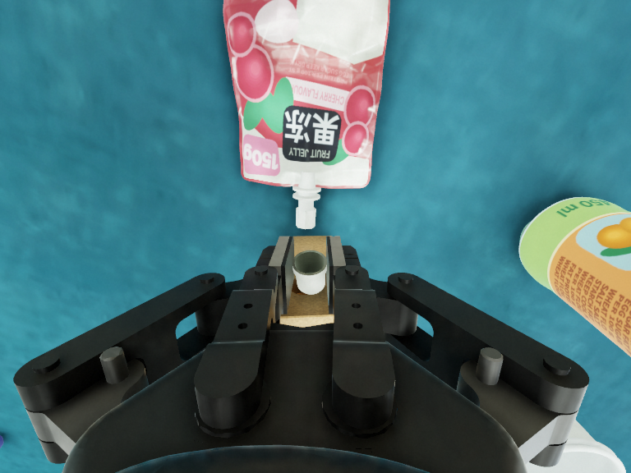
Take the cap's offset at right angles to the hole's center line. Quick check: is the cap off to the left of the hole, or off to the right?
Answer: It's off to the right.
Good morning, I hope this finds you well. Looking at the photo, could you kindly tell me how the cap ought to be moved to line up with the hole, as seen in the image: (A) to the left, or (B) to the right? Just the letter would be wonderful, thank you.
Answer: A
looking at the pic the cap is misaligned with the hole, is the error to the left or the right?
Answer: to the right
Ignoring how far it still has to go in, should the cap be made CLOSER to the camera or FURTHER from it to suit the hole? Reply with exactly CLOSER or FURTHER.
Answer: FURTHER
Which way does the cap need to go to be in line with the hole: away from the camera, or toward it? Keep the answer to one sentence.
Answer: It needs to go away from the camera.
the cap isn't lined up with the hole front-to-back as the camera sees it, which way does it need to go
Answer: back, away from the camera
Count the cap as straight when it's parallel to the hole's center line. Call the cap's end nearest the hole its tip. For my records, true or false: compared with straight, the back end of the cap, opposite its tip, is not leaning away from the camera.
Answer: True
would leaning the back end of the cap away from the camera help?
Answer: yes
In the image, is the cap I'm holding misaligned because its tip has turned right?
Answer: Yes
